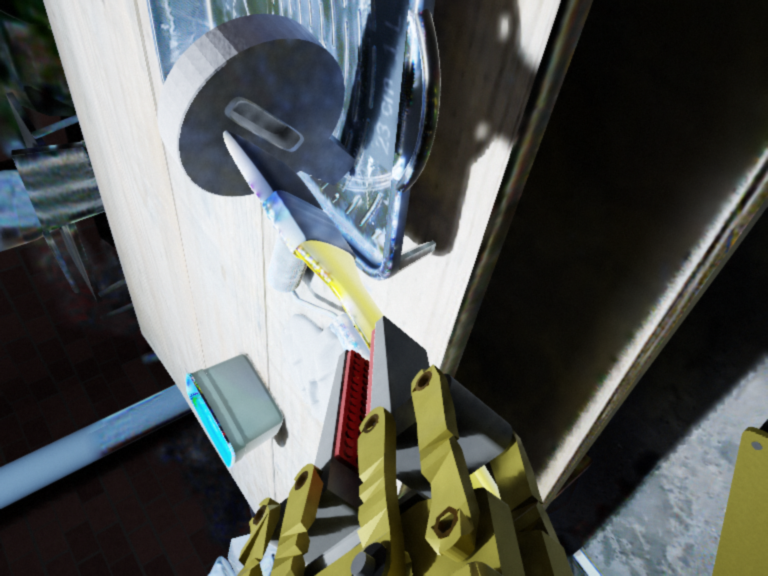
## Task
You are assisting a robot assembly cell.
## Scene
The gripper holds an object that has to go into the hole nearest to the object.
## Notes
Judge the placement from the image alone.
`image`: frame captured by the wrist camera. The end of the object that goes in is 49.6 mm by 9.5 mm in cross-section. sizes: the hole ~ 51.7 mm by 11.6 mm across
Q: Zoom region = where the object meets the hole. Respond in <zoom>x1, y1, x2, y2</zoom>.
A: <zoom>90, 0, 470, 380</zoom>
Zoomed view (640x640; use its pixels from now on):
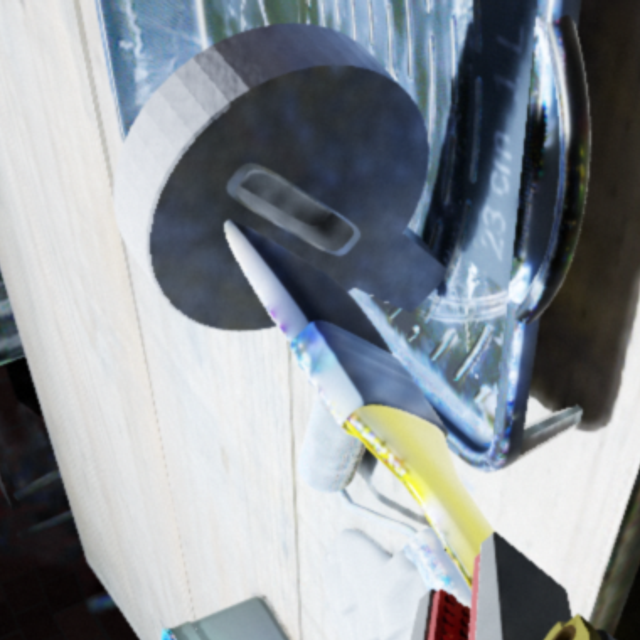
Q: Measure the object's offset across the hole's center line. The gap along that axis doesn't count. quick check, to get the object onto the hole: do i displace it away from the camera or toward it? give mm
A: away from the camera, 8.6 mm
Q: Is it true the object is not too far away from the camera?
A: Yes
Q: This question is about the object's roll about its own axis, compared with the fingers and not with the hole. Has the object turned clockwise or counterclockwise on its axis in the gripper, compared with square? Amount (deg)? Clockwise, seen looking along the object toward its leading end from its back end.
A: 7° clockwise
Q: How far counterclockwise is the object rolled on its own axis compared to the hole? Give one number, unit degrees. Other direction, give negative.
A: -2
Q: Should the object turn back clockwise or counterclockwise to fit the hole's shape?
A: counterclockwise
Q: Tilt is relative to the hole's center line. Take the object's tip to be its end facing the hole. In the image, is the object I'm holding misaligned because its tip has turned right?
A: Yes
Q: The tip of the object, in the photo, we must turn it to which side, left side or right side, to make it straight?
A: left
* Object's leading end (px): (282, 254)
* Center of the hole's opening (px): (299, 213)
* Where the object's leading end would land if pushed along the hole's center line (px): (256, 221)
